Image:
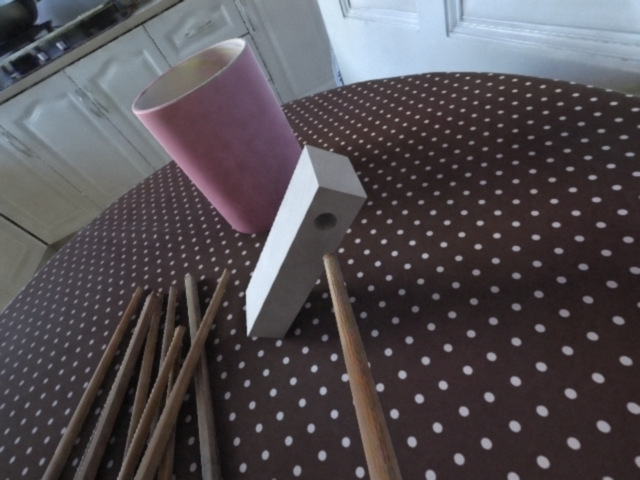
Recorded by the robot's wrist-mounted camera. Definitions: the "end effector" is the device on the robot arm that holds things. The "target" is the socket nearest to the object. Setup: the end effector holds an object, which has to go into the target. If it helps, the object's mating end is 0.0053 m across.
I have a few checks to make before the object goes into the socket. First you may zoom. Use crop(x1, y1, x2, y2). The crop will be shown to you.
crop(250, 190, 420, 360)
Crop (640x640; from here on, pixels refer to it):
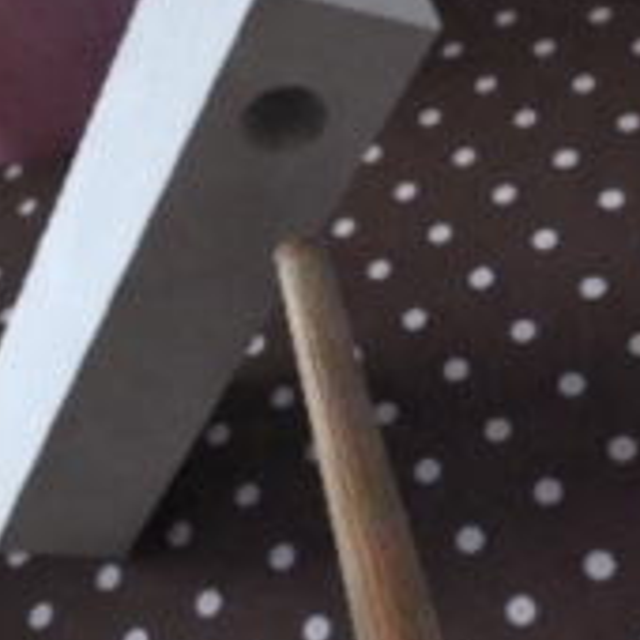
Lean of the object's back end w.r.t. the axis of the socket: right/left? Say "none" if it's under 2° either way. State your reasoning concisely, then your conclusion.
Leading end at [299, 249]
30 mm back along its center line: [370, 524]
If it were straight, that would be at [378, 523]
The difference has a component of 8.0 px left
At about 12.68 px/mm, that's 8.0 / 12.68 = 0.6 mm
Its back end leans asin(0.6 / 30) = 1° that way, so its leading end points right
Answer: none
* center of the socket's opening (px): [283, 120]
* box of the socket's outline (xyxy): [239, 85, 327, 153]
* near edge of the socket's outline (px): [274, 87]
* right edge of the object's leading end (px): [323, 242]
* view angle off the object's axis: 48°
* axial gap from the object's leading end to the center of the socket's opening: 16.3 mm
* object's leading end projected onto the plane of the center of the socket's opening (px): [267, 137]
